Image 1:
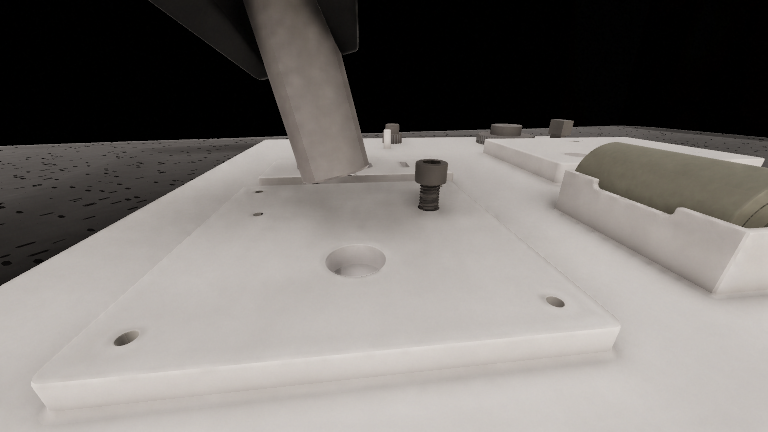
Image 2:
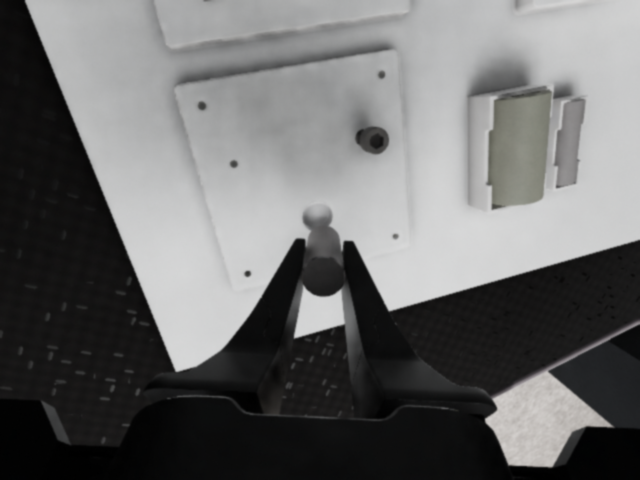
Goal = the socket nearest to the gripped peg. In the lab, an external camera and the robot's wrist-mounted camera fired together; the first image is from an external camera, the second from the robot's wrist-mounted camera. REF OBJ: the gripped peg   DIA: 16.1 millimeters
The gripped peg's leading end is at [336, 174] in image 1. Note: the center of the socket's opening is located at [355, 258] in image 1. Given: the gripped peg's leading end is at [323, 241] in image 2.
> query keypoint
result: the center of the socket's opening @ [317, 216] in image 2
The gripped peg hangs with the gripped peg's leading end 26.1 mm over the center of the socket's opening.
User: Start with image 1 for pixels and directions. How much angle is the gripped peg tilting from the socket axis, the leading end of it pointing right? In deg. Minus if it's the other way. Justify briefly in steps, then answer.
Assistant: Leading end at [336, 174]
30 mm back along its center line: [296, 34]
If it were straight, that would be at [327, 25]
The difference has a component of 33.8 px left
At about 5.07 px/mm, that's 33.8 / 5.07 = 6.7 mm
Its tail end leans asin(6.7 / 30) = 13° that way, so its leading end points right
Answer: 13

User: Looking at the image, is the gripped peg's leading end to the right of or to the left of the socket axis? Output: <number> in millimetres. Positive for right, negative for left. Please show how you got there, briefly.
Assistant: Leading end at [336, 174], socket at [355, 258]
Gap along the axis ≈ 26.1 mm
Pushed straight in, it lands at [342, 267]
Its miss has a component of 13.5 px left
Scale that way ≈ 3.57 px/mm
Offset = 13.5 / 3.57 = 3.8 mm
Answer: -3.8

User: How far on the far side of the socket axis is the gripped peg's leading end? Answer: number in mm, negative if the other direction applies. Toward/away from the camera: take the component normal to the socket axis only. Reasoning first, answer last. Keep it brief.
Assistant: Image 1: leading end at [336, 174], socket at [355, 258]
Image 2: leading end at [323, 241], socket at [317, 216]
Let g be the gap along the axis, d the offset away from image 1's camera, and s the offset to the right in image 1
s ≈ -3.8 mm
In image 1 it looks 20.1 mm out along the axis: 0.85 g + 0.53 d + 0.01 s = 20.1
In image 2 it looks 11.2 mm out along the axis: 0.37 g - 0.84 d + 0.4 s = 11.2
Solving: g = 26.0 mm, d = -3.7 mm
Answer: -3.7

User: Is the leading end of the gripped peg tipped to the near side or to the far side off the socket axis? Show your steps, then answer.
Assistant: If it were straight, the gripped peg would be seen about 75° from end-on
It's seen about 84° from end-on
Its tail end leans 84 - 75 = 9° to the far side, so its leading end points to the near side
Answer: Near side
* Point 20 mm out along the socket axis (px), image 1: [353, 193]
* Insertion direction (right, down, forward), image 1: [0.00, 0.92, 0.40]
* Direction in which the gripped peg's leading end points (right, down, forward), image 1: [0.23, 0.93, 0.29]
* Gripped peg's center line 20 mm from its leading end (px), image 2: [323, 253]
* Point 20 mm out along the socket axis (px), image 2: [326, 228]
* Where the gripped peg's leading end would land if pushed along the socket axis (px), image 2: [312, 224]

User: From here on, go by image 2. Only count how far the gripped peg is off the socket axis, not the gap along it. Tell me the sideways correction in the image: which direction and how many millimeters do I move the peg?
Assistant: Right, 3.0 mm
